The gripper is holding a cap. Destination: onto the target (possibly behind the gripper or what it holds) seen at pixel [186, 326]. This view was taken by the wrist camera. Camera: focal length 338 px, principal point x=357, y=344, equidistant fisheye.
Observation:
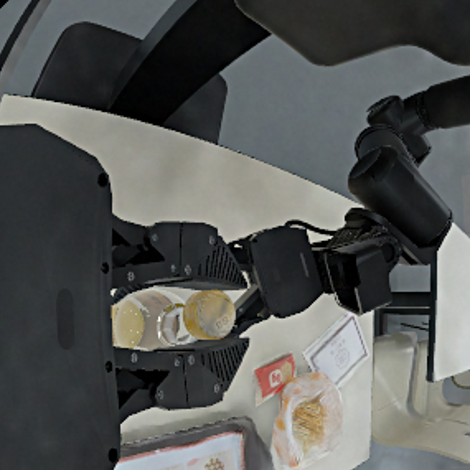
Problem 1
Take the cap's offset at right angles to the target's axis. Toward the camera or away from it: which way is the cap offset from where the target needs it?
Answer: Away
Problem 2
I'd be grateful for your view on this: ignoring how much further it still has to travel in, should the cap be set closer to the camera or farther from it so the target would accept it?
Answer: closer
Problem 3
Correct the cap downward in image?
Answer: Yes
